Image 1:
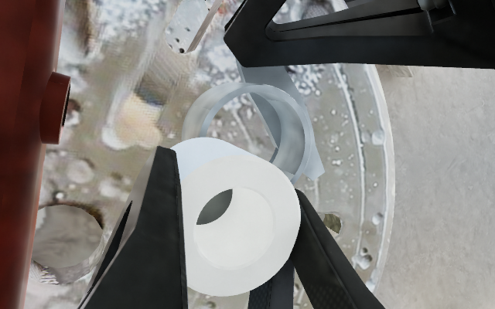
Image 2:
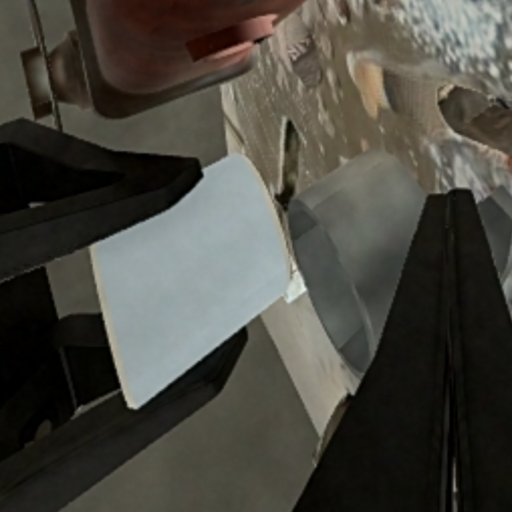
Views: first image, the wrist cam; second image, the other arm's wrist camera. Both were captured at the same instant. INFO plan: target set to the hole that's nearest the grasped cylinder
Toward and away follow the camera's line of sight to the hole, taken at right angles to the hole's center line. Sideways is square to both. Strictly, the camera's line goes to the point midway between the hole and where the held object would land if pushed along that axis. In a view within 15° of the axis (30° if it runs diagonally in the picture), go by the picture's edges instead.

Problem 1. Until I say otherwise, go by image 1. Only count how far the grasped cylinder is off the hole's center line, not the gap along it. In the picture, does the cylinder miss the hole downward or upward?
It misses downward in the picture.

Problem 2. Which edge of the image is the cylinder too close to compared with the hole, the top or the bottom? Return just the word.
bottom

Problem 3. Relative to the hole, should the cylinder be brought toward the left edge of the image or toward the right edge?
It should be brought toward the right edge.

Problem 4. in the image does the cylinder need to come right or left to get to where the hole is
right

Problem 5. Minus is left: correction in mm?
19.9 mm
